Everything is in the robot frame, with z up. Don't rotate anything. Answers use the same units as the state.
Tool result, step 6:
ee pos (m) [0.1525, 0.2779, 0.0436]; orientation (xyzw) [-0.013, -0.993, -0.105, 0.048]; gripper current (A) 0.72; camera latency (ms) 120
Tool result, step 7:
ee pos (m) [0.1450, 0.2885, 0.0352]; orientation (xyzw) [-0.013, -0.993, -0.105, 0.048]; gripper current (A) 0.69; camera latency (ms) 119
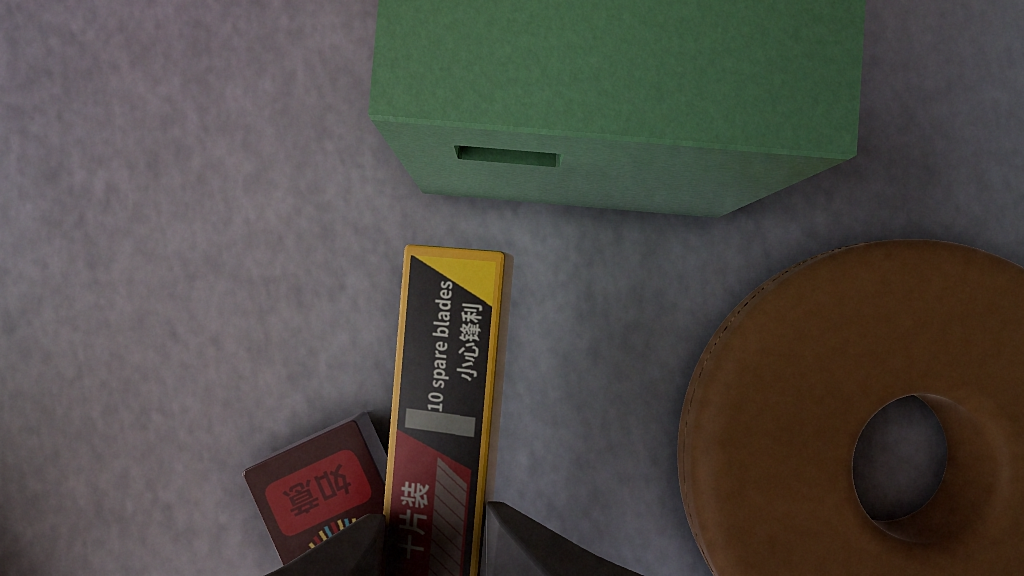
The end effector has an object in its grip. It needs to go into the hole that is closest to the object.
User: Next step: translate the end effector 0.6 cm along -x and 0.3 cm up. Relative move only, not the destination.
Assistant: [-0.0060, 0.0000, 0.0030]
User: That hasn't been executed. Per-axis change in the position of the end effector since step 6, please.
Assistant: [-0.0075, 0.0106, -0.0084]
